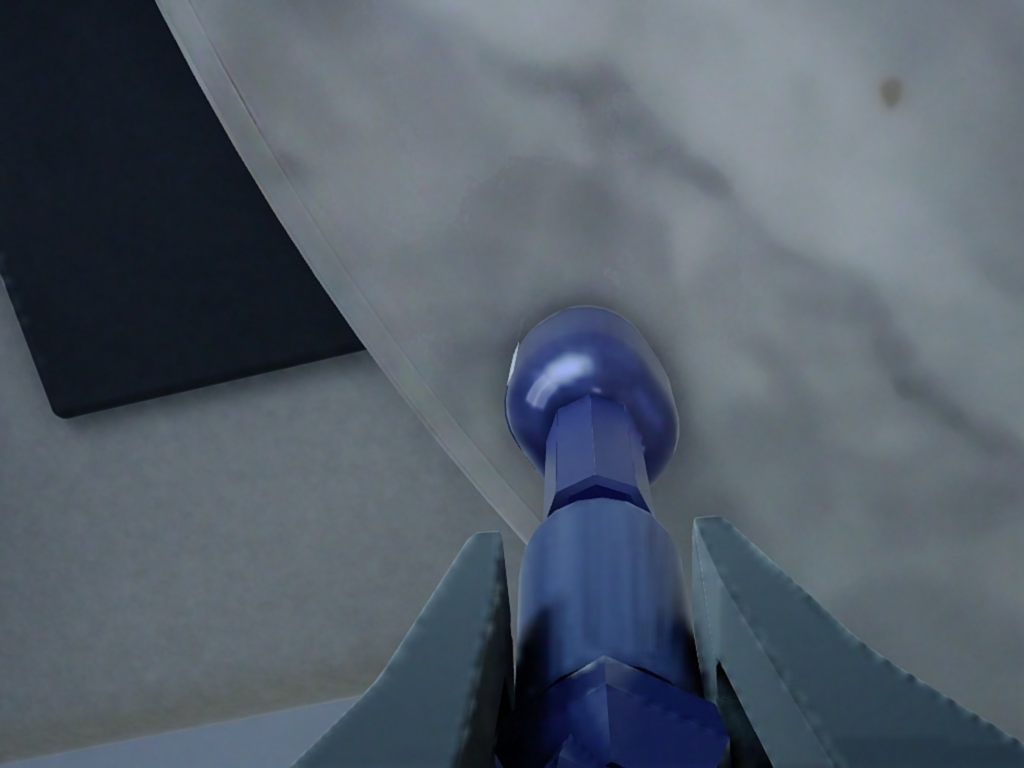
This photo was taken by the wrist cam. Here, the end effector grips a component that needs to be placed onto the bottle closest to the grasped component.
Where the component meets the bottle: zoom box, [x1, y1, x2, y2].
[330, 238, 860, 768]
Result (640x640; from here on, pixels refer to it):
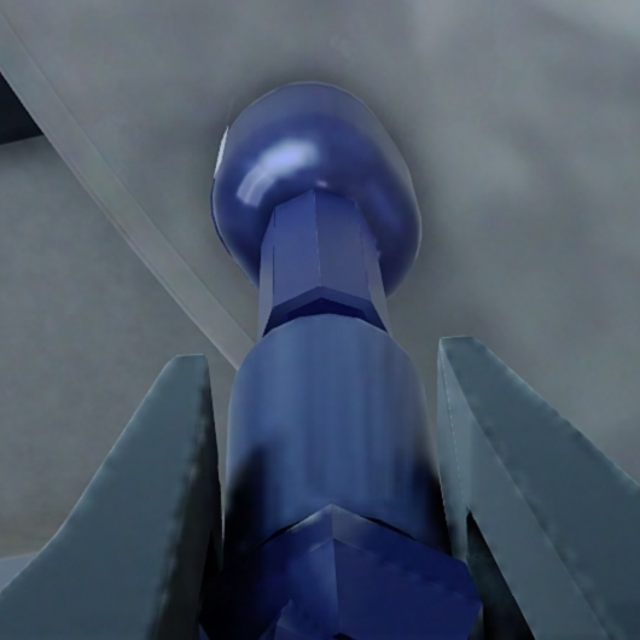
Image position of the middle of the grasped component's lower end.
x=326, y=404
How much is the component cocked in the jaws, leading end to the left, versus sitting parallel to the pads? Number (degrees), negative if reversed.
-2
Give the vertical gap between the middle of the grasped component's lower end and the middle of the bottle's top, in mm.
15 mm
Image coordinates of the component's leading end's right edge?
x=425, y=401
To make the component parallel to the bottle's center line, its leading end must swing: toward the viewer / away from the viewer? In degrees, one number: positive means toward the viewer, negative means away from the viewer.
3
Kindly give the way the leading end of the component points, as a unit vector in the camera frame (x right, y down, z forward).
[0.05, -0.24, 0.97]
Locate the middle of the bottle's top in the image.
x=325, y=349
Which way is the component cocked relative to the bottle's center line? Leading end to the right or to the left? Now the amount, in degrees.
left, 1 degree
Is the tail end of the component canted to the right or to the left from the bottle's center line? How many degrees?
right, 1 degree
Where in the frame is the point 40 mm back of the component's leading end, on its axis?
x=340, y=613
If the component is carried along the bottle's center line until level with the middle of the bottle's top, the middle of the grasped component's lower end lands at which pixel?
x=324, y=344
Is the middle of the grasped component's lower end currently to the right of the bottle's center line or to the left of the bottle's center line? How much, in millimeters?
0 mm
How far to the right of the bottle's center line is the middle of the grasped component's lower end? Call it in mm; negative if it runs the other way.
0
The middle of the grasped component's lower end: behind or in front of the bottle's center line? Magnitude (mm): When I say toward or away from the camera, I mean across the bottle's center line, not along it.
in front, 1 mm
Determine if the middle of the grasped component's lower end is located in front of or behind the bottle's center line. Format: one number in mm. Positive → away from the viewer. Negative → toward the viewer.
-1
